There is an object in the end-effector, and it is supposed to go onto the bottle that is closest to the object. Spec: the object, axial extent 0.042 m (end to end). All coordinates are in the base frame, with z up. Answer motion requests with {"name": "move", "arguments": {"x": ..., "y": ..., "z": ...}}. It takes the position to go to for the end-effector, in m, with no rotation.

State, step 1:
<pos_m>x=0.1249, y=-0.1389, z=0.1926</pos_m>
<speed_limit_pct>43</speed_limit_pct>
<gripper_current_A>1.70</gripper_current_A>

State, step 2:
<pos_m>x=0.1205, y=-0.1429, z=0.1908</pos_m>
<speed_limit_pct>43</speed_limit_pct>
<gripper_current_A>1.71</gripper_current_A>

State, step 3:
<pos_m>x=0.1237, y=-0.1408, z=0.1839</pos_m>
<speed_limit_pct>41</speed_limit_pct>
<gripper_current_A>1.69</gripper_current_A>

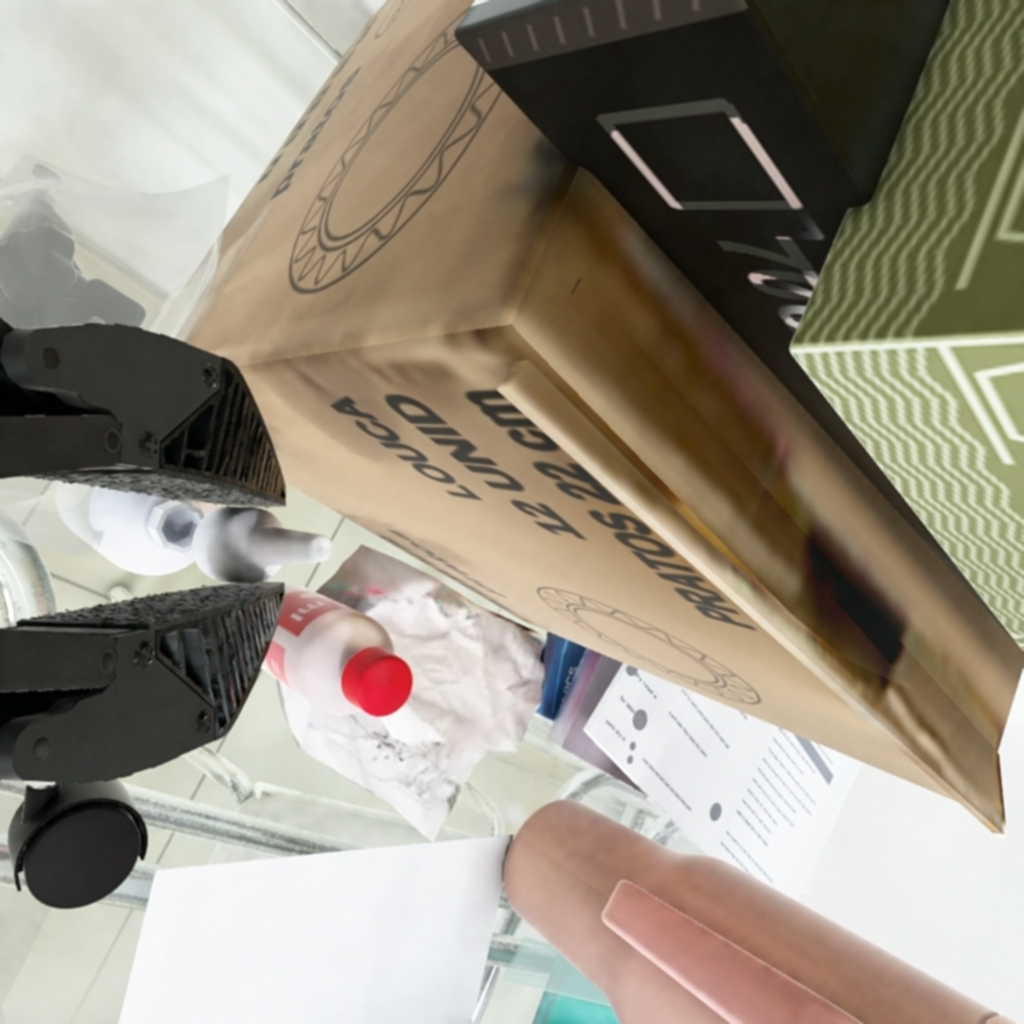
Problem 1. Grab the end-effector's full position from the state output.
x=0.1237, y=-0.1408, z=0.1839

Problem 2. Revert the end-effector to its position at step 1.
{"name": "move", "arguments": {"x": 0.1249, "y": -0.1389, "z": 0.1926}}
